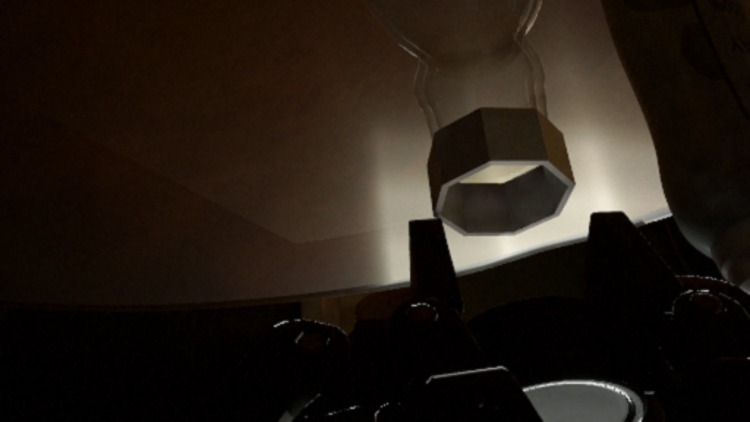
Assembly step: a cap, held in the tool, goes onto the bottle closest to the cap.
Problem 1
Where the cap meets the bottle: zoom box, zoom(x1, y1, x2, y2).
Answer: zoom(290, 32, 680, 422)
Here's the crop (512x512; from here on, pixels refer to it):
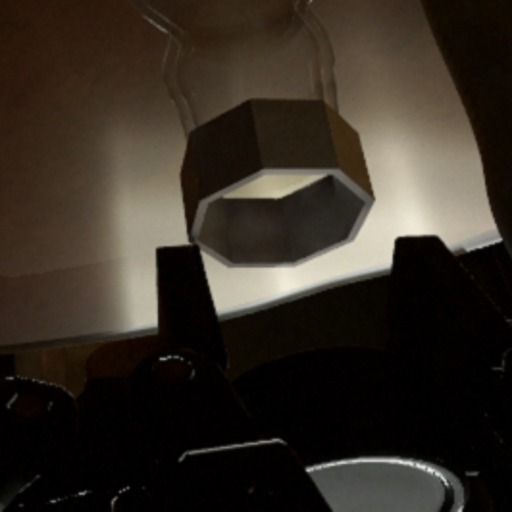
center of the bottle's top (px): (280, 221)
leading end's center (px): (317, 410)
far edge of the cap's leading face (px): (328, 465)
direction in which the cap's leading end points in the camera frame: [-0.06, -0.75, 0.66]
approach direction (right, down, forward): [-0.07, -0.84, 0.55]

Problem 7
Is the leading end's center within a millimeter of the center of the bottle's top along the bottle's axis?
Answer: no
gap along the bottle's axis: 30 mm
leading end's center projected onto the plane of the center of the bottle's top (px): (286, 244)
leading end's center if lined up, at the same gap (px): (312, 392)

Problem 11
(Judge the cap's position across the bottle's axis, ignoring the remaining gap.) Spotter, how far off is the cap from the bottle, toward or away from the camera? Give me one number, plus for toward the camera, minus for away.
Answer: -7 mm

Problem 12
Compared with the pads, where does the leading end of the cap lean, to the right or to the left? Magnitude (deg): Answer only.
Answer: left, 1.0°

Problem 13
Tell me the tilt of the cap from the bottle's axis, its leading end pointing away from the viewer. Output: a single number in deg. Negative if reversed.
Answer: 8.3

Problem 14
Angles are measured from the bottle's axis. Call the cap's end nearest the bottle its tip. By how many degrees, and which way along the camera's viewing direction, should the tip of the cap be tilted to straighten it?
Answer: 8.3° toward the camera

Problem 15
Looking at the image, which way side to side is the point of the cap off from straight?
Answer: Left

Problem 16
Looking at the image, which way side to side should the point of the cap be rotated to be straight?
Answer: Right

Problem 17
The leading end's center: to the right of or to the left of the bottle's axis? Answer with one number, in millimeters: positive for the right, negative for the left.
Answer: 0
